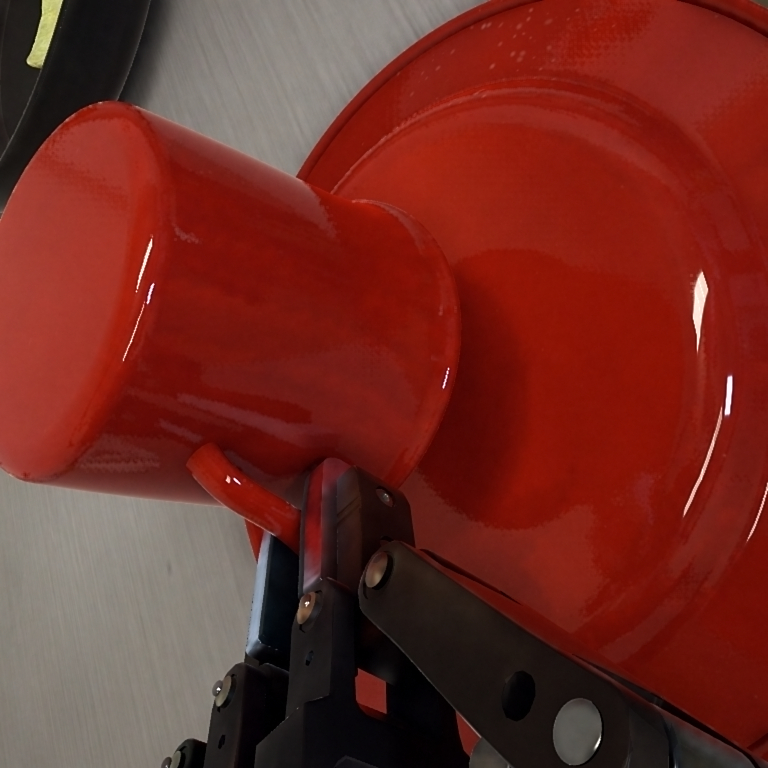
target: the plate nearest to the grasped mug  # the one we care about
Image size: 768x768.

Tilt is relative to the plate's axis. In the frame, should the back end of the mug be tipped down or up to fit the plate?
down
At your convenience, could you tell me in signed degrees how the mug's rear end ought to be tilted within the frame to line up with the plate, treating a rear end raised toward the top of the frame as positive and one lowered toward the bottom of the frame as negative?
-6°
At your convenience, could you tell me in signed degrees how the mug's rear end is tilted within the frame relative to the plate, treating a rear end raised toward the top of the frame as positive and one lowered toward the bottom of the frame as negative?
+6°
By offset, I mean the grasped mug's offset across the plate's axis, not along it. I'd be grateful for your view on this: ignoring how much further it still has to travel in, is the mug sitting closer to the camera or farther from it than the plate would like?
farther
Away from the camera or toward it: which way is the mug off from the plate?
away
